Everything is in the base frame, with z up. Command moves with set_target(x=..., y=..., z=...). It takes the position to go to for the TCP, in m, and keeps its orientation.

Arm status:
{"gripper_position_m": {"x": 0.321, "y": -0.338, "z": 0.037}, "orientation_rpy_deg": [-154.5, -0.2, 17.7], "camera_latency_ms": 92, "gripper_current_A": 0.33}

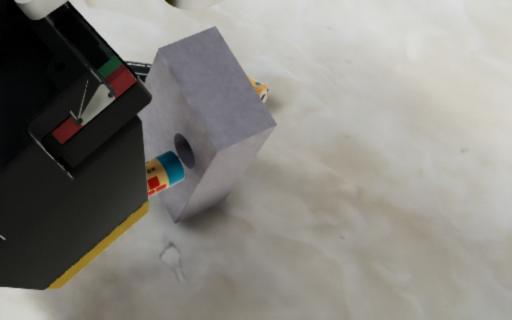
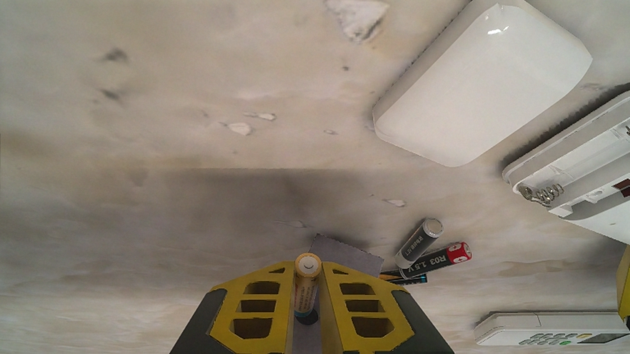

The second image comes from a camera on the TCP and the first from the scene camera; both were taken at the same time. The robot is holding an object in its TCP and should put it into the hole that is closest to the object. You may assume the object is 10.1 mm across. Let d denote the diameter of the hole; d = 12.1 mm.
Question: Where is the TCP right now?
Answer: {"x": 0.321, "y": -0.338, "z": 0.037}
